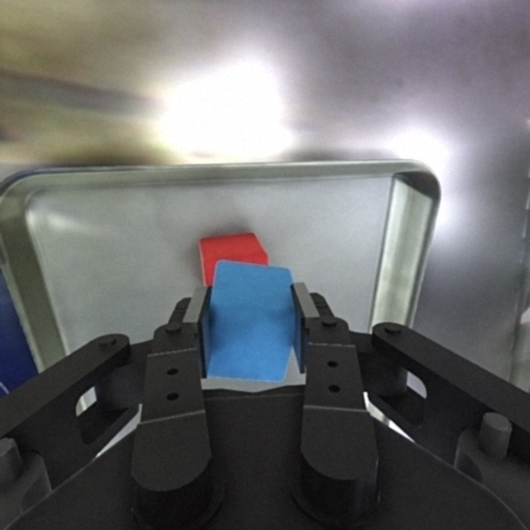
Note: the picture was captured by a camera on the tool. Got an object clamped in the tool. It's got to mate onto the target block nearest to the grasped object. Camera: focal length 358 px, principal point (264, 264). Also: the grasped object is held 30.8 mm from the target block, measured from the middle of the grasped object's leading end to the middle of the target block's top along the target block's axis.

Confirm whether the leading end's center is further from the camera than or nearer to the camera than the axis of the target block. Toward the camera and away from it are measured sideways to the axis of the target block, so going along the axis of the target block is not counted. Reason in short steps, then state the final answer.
Leading end at (248, 297), target block at (238, 289)
Gap along the axis ≈ 30.8 mm
Pushed straight on, it lands at (237, 268)
Its miss has a component of 20.3 px nearer to the camera
Scale that way ≈ 1.54 px/mm
Offset = 20.3 / 1.54 = 13.2 mm
Answer: nearer
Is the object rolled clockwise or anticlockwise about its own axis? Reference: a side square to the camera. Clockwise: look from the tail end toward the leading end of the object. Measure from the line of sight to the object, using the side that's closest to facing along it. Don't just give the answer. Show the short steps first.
Across its leading end, its midline runs from (213, 293) to (283, 301)
Square to the camera, that would run from (213, 298) to (284, 296)
So it's rolled about 10° clockwise
Answer: clockwise
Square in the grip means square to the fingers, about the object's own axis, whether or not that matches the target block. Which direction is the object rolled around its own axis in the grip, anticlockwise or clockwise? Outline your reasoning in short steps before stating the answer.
Across its leading end, its midline runs from (213, 293) to (283, 301)
Square in the fingers, that would run from (213, 298) to (284, 295)
So it's rolled about 10° clockwise
Answer: clockwise
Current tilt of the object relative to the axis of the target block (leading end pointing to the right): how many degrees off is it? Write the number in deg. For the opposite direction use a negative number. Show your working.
Leading end at (248, 297)
30 mm back along its center line: (249, 337)
If it were straight, that would be at (263, 335)
The difference has a component of 13.7 px to the left
At about 2.49 px/mm, that's 13.7 / 2.49 = 5.5 mm
Its tail end leans asin(5.5 / 30) = 11° that way, so its leading end points to the right
Answer: 11
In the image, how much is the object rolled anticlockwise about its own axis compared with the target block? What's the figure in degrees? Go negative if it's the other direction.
-11
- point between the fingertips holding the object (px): (251, 310)
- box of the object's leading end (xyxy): [209, 258, 291, 331]
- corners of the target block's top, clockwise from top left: (204, 262), (268, 255), (269, 313), (211, 322)
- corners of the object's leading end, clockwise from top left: (217, 258), (291, 267), (276, 331), (209, 325)
